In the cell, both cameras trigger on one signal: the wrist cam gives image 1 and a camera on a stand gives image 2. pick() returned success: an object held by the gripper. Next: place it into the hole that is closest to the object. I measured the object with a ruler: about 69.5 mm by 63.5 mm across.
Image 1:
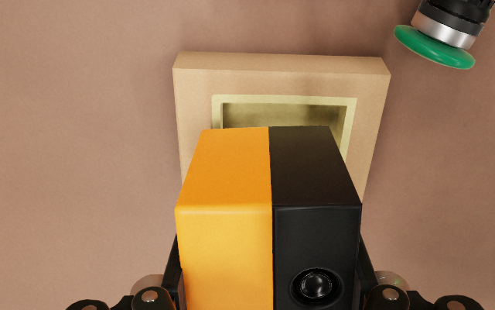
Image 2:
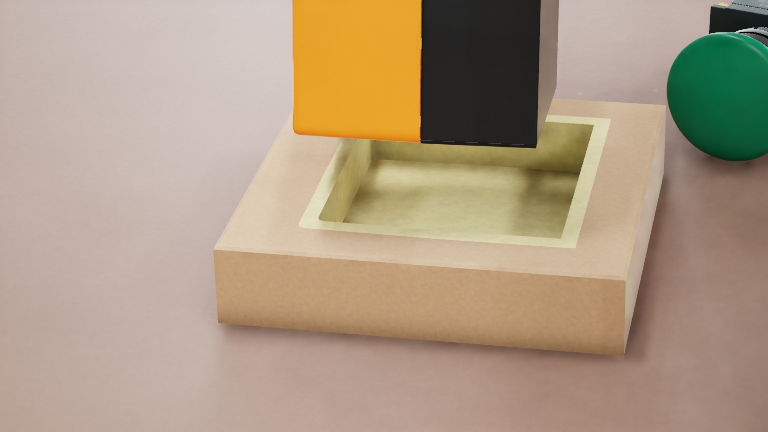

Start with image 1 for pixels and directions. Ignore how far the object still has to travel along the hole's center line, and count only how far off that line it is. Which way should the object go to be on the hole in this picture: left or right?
right
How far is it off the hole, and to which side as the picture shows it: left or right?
8 mm to the left
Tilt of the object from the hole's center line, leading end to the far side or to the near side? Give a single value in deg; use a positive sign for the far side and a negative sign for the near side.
11.5
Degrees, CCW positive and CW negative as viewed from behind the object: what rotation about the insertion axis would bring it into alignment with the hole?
-3.4°
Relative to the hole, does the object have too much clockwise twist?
No.
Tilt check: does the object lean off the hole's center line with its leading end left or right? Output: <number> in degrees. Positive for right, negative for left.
-0.6
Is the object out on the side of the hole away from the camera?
Yes
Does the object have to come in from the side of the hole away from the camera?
Yes
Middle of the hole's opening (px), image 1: [279, 159]
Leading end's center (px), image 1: [266, 187]
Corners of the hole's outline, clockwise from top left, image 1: [220, 101], [347, 105], [329, 208], [221, 205]
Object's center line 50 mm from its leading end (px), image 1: [267, 242]
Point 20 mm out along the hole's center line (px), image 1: [280, 182]
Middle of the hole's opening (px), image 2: [460, 171]
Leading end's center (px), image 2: [430, 114]
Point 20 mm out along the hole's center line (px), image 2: [459, 105]
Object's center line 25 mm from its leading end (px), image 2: [431, 23]
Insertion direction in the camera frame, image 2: [0.03, 0.89, 0.46]
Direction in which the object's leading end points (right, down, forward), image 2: [-0.01, 0.96, 0.27]
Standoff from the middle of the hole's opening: 19 mm
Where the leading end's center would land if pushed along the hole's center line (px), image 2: [431, 176]
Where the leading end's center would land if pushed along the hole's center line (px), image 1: [265, 165]
